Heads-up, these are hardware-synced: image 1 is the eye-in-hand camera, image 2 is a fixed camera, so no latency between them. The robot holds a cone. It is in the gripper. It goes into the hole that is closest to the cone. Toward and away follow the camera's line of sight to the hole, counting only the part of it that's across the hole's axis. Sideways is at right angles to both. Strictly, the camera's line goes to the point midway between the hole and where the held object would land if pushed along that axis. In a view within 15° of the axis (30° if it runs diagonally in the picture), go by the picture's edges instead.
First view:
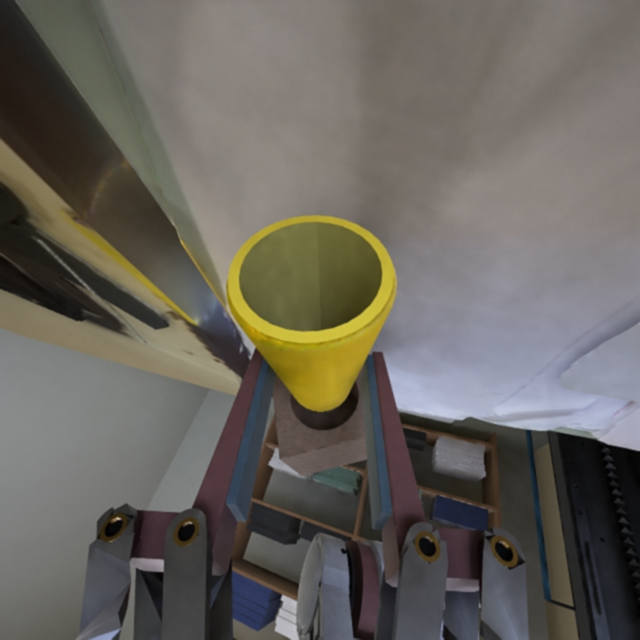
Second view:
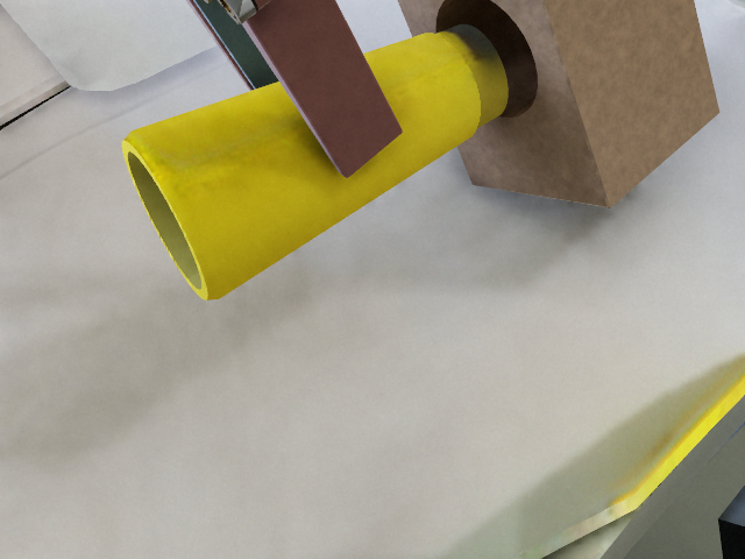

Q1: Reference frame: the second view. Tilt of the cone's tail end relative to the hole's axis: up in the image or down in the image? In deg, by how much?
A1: 9 deg up

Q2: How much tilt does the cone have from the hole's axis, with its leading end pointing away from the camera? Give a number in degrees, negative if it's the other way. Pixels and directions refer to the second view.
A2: -3
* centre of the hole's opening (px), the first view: (324, 394)
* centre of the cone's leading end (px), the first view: (321, 387)
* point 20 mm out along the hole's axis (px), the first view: (318, 381)
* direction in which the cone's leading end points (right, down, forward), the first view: [0.04, 0.52, 0.85]
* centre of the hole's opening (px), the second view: (484, 57)
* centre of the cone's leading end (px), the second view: (476, 72)
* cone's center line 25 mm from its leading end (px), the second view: (414, 102)
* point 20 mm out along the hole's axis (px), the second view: (441, 87)
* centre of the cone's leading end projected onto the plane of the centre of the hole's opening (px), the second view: (487, 64)
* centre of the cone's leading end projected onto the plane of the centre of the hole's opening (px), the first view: (322, 391)
